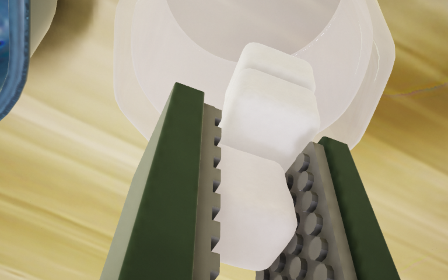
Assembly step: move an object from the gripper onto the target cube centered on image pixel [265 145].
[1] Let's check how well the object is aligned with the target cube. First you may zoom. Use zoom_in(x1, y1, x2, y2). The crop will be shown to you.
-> zoom_in(120, 30, 370, 280)
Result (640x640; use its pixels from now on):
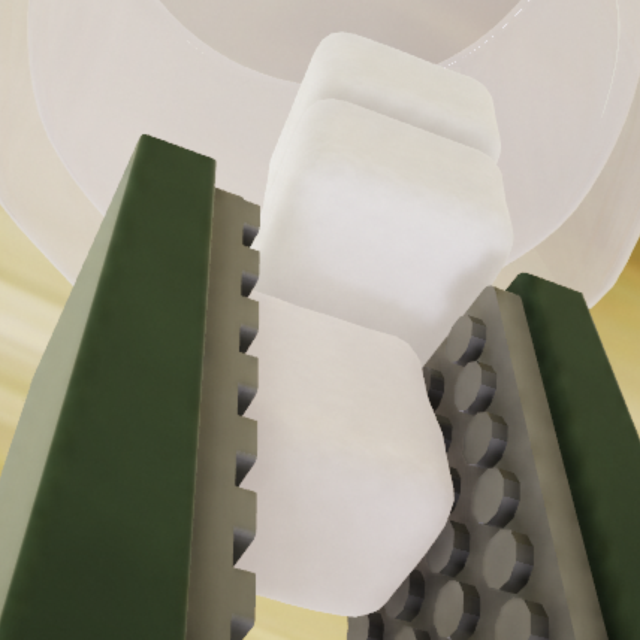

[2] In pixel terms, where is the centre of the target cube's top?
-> (372, 295)

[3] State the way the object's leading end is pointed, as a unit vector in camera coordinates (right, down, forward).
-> [-0.06, -0.55, 0.83]

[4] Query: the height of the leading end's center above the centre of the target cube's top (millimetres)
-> 3.8 mm

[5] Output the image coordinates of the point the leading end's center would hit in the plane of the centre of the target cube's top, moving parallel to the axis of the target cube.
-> (285, 333)

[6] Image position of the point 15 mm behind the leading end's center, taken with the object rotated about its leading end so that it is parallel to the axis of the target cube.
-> (267, 532)

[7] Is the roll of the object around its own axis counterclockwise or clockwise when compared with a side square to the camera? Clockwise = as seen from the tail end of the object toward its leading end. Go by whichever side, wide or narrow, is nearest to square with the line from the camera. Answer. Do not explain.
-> Clockwise

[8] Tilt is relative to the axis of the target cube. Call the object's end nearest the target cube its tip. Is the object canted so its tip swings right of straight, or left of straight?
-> Left

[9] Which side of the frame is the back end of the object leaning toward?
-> Right

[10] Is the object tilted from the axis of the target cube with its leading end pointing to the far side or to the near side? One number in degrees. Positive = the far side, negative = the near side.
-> +1

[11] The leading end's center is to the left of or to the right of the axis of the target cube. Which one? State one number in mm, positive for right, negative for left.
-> -6.0

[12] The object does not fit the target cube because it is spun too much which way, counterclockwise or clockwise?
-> clockwise

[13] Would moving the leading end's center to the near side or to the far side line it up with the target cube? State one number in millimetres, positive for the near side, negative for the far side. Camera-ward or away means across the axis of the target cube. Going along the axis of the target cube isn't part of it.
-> +3.7

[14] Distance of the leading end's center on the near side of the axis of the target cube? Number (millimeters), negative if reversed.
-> -3.7

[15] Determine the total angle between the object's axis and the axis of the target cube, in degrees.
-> 7 degrees
